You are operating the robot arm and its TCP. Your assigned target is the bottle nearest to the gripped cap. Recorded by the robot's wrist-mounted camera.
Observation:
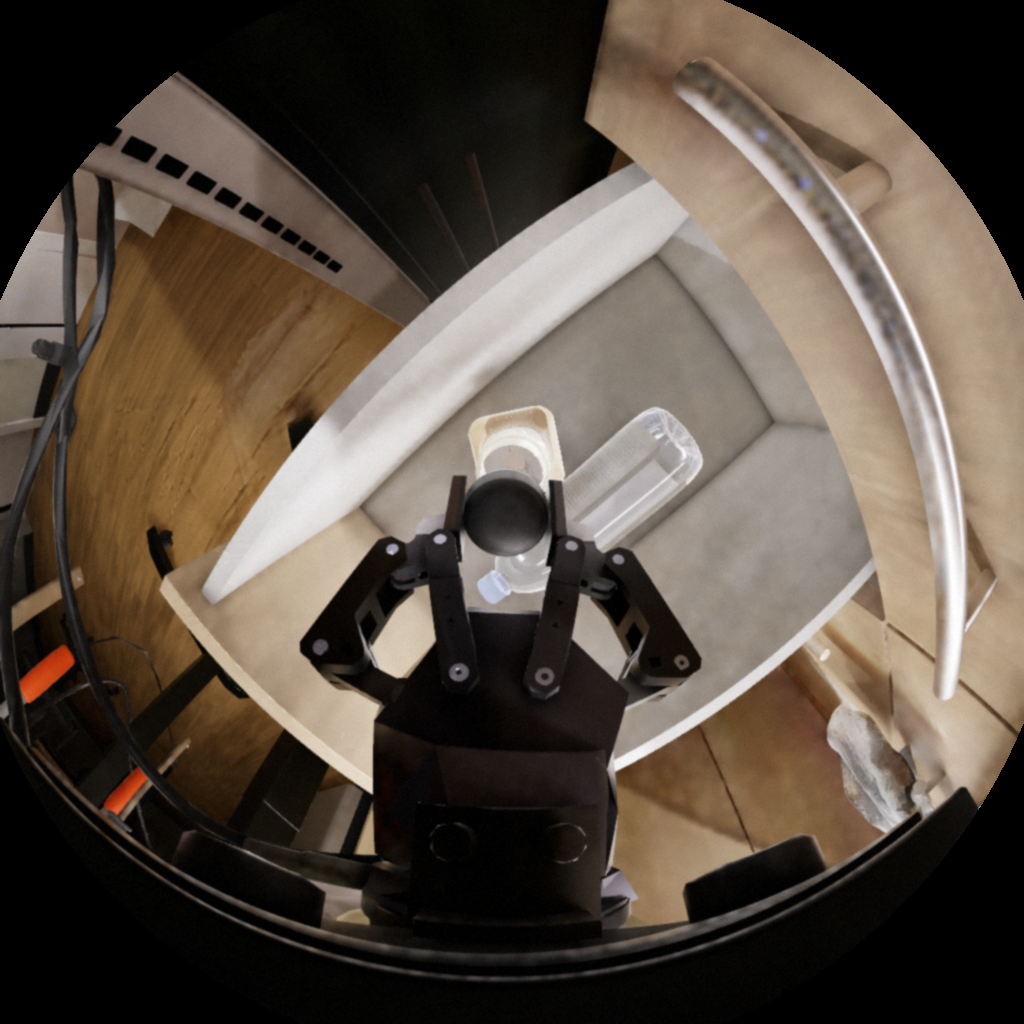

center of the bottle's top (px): [511, 476]

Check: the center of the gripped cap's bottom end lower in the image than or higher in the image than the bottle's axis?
lower

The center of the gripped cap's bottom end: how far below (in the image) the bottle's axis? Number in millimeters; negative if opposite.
+14.8
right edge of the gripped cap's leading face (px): [546, 507]
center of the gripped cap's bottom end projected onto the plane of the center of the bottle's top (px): [506, 506]
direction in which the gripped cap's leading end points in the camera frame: [-0.01, -0.37, 0.93]
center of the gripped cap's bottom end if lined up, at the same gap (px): [511, 477]

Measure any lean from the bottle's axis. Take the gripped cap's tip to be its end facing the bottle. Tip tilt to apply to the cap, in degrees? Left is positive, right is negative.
-2.9°

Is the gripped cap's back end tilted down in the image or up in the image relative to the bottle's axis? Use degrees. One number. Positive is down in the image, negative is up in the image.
+5.8

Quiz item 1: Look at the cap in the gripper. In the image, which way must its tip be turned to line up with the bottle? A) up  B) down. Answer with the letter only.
B
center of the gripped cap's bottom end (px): [505, 507]

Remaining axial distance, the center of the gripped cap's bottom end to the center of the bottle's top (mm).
Hard to tell from nearly end-on: probably 0 to 5 mm. A look from the side would settle it.

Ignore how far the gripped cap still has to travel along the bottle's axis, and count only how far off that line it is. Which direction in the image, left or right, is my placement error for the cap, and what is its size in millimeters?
Left, 2.7 mm

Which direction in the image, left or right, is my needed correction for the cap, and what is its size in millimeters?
Right, 2.7 mm
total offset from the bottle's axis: 15.1 mm
